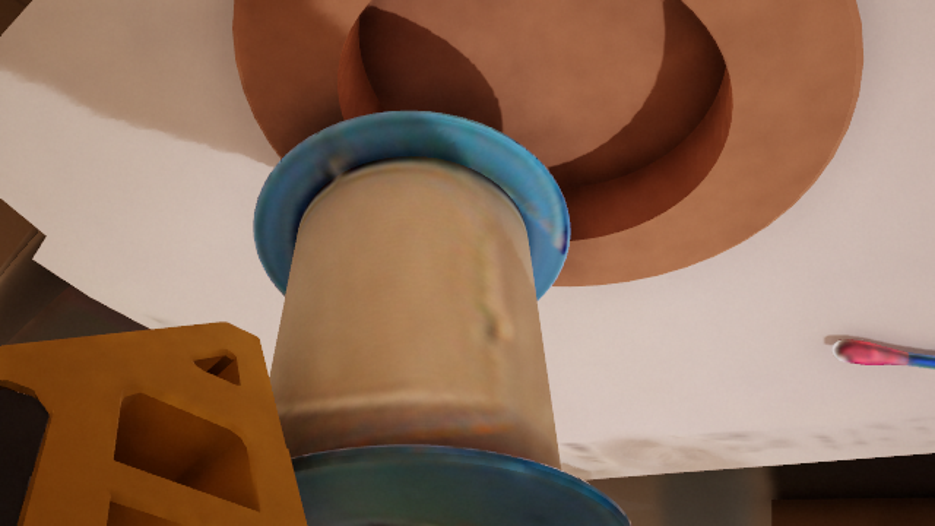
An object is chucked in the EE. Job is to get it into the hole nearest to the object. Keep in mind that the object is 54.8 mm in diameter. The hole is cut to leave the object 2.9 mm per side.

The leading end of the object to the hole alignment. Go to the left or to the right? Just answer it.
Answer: Right

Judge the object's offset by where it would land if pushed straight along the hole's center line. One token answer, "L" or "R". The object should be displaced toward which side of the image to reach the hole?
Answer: R

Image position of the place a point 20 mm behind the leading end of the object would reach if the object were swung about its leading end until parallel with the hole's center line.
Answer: [389, 342]

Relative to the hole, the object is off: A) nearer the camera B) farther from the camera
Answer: B

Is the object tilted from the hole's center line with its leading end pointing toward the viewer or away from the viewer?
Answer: Away

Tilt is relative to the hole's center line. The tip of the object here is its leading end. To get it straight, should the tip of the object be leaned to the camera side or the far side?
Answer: Lean it 12° to the camera side.

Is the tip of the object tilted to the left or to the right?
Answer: The tip is tilted to the left.

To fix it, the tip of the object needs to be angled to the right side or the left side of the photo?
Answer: It needs to be angled to the right side.

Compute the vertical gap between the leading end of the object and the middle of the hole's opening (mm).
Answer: 10.0

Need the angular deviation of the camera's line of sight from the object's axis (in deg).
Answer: 43

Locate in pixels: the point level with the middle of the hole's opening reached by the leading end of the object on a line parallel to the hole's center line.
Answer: [424, 199]

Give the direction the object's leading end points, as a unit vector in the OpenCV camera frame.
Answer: [-0.04, -0.70, 0.71]

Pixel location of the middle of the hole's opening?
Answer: [527, 125]
